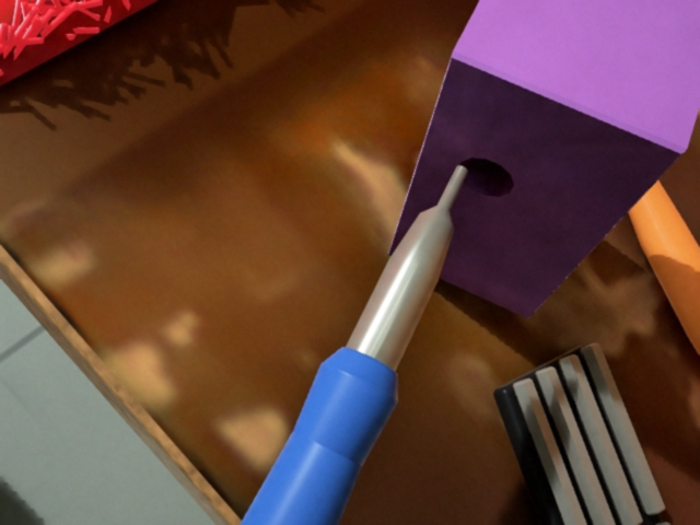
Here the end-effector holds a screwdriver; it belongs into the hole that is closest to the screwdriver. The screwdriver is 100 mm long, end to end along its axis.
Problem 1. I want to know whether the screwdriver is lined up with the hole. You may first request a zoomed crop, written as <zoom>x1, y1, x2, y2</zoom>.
<zoom>330, 130, 660, 460</zoom>
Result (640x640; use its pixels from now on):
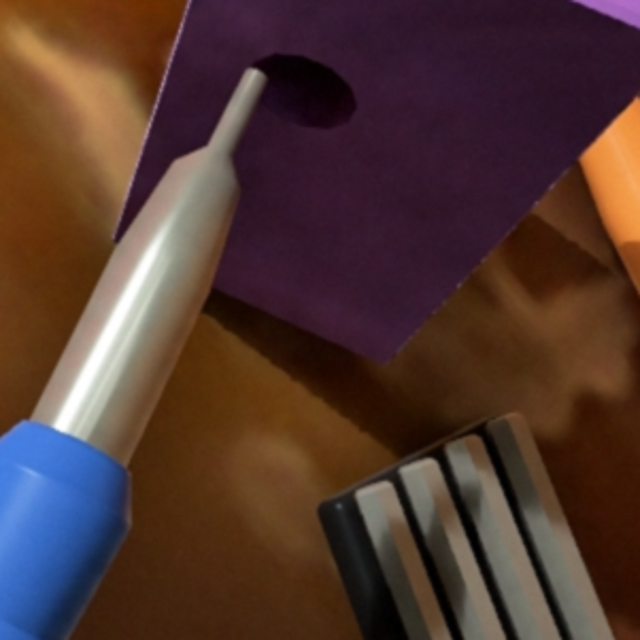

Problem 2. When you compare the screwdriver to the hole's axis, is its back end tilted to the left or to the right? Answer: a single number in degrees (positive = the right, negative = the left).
-1

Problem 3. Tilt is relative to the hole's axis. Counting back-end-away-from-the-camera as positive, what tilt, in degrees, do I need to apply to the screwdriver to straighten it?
-10 degrees

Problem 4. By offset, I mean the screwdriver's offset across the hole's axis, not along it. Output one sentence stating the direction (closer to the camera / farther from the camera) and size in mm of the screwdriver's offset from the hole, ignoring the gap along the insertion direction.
The screwdriver is 3 mm closer to the camera.
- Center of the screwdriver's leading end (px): (256, 75)
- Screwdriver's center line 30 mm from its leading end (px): (56, 492)
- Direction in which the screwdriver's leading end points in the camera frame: [0.44, -0.86, 0.25]
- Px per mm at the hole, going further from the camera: 8.7
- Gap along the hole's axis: 2 mm
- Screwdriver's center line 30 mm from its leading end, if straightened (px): (65, 478)
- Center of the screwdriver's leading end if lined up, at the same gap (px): (290, 117)
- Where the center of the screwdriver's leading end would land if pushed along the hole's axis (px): (268, 49)
